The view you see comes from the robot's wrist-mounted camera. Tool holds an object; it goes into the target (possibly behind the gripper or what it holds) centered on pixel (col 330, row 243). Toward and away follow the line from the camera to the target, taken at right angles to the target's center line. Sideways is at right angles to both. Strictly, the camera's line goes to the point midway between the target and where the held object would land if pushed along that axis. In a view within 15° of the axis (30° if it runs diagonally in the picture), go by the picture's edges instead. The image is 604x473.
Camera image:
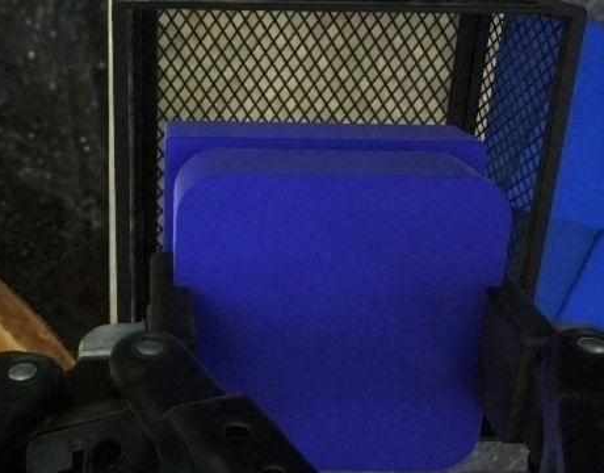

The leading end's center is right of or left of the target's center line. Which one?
left
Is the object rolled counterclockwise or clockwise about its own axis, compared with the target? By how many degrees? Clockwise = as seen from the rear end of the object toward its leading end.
clockwise, 1°
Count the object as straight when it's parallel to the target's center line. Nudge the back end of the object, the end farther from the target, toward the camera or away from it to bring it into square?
Away from it
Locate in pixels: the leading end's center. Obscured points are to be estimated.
[302, 260]
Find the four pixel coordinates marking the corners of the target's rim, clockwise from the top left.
[126, 7], [572, 13], [496, 437], [131, 432]
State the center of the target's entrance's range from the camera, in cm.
19.8 cm
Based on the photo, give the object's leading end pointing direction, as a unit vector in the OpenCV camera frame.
[-0.03, -0.31, 0.95]
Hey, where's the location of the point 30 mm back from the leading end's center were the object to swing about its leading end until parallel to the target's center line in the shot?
[322, 321]
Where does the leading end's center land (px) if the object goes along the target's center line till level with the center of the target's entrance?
[299, 252]
